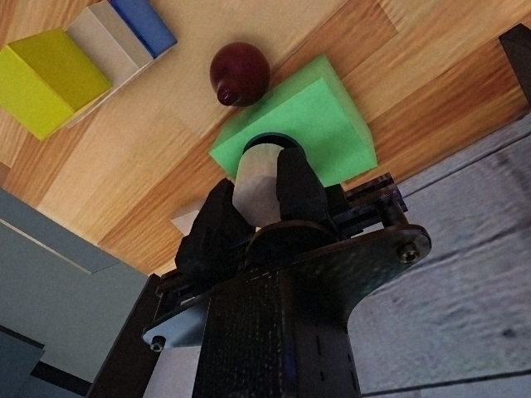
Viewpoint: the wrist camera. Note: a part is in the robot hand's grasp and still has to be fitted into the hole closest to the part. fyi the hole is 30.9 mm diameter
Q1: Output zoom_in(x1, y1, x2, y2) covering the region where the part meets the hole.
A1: zoom_in(220, 100, 350, 230)
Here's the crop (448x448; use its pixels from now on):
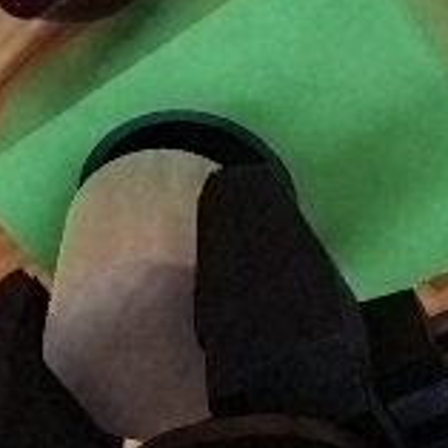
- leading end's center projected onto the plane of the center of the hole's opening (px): (170, 209)
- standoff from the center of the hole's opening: 7.5 mm
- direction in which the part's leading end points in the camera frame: [0.03, -0.59, 0.80]
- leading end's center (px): (163, 236)
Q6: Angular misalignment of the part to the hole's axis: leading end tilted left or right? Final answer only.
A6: left
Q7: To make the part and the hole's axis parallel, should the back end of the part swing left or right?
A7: left
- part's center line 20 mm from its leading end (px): (159, 313)
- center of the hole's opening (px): (186, 211)
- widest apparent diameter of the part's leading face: 195 px
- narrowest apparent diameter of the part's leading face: 169 px
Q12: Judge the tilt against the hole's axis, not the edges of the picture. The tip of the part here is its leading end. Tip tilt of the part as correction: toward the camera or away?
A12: As correction, the tip should be tilted 5° toward the camera.
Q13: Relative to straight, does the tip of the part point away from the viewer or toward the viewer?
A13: away
